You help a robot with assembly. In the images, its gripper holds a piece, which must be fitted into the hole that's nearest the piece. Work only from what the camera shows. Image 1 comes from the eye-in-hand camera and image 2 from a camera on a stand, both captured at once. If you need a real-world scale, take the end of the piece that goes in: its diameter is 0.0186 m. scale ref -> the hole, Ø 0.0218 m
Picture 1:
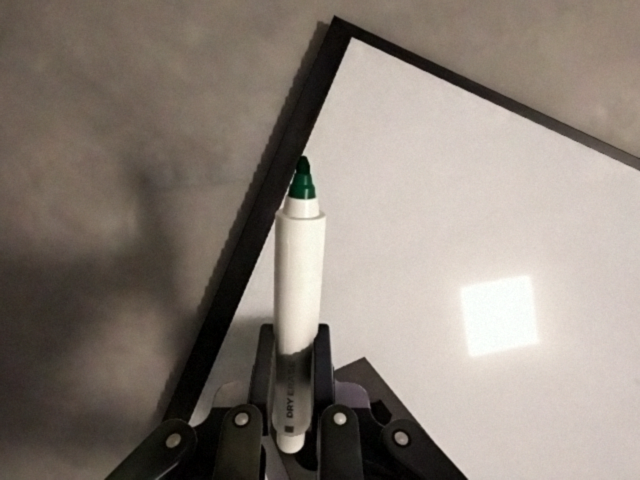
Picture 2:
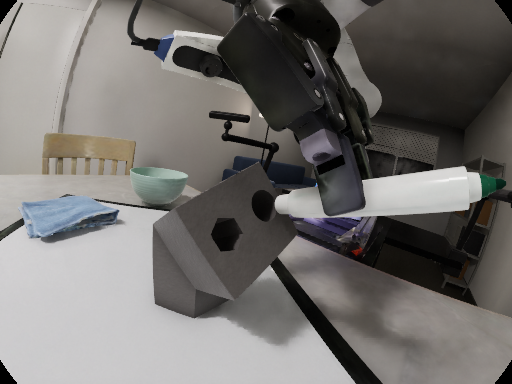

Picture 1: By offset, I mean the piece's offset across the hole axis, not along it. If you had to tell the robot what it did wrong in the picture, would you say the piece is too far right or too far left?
I'd say it's too far left.
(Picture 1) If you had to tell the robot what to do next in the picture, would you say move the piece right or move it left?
I'd say move it right.
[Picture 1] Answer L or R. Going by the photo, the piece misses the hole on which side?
L
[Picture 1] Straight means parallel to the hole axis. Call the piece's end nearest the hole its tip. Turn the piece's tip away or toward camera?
away
